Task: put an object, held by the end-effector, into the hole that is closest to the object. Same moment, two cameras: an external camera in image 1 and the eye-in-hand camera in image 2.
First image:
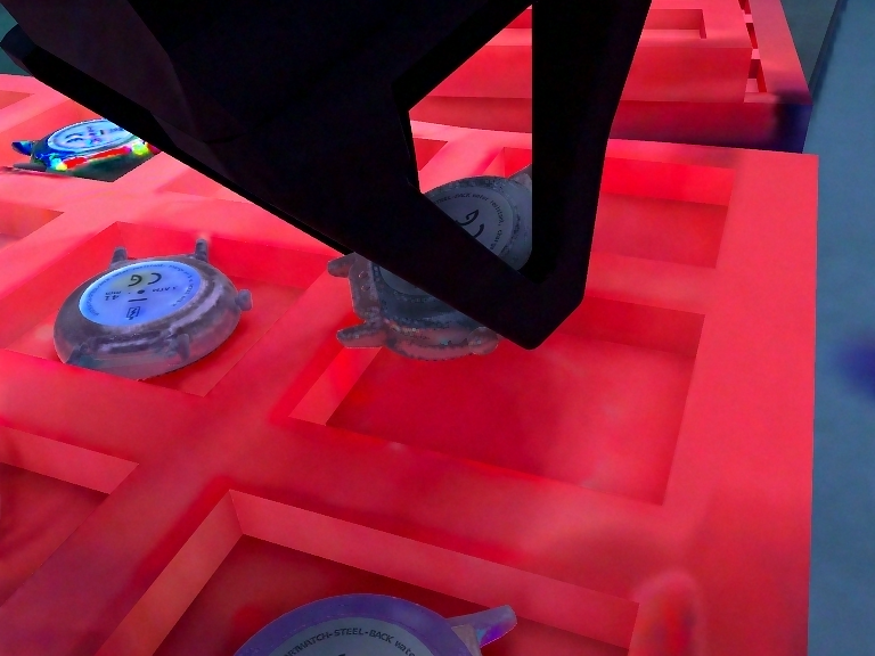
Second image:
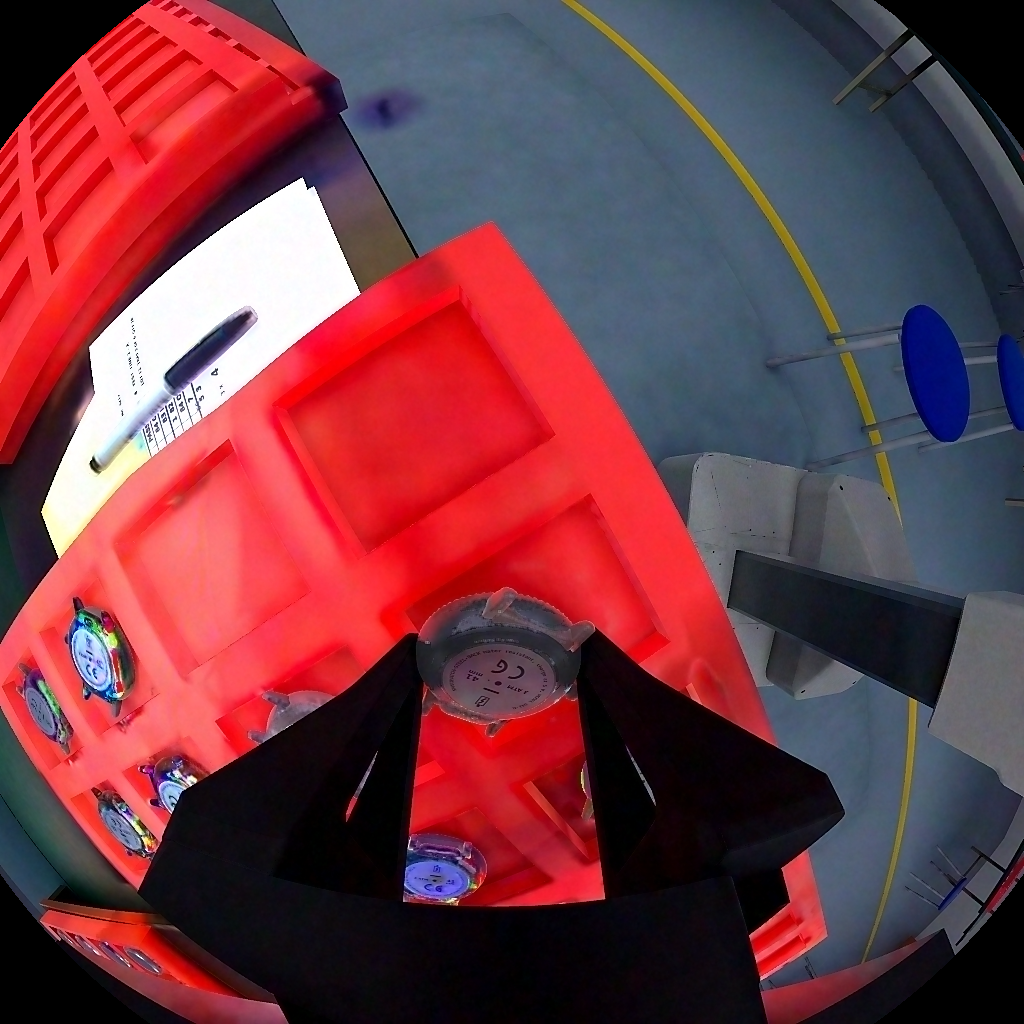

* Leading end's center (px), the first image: [466, 277]
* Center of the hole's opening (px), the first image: [509, 363]
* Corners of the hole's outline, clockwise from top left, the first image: [405, 266], [706, 314], [665, 510], [286, 418]
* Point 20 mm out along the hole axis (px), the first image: [509, 277]
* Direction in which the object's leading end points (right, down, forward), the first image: [0.41, 0.60, 0.68]
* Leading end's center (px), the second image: [498, 650]
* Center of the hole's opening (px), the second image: [539, 632]
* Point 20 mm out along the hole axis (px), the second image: [550, 658]
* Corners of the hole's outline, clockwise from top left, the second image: [391, 615], [590, 491], [672, 640], [492, 749]
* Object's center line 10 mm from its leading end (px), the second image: [498, 679]
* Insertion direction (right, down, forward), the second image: [-0.08, -0.06, 0.99]
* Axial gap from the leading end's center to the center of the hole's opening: 14.0 mm
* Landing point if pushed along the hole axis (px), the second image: [496, 633]
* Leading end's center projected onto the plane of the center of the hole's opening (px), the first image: [469, 334]

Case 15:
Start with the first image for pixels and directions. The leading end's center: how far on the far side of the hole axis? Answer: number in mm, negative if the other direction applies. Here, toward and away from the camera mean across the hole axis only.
10.0

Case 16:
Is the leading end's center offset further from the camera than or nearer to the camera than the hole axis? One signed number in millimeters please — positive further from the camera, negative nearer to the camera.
10.0

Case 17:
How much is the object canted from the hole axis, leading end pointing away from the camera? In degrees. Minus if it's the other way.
13.2

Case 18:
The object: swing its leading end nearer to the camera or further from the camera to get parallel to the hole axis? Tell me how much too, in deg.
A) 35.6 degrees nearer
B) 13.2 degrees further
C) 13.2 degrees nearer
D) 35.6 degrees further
C

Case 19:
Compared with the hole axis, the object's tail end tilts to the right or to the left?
Left

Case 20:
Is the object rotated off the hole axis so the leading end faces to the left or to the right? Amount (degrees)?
Right, 20.6 degrees

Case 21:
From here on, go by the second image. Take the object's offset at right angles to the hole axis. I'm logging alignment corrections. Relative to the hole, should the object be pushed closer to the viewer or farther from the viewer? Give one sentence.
It should be pushed farther from the viewer.

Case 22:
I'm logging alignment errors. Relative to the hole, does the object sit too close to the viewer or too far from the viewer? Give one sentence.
It sits too close to the viewer.
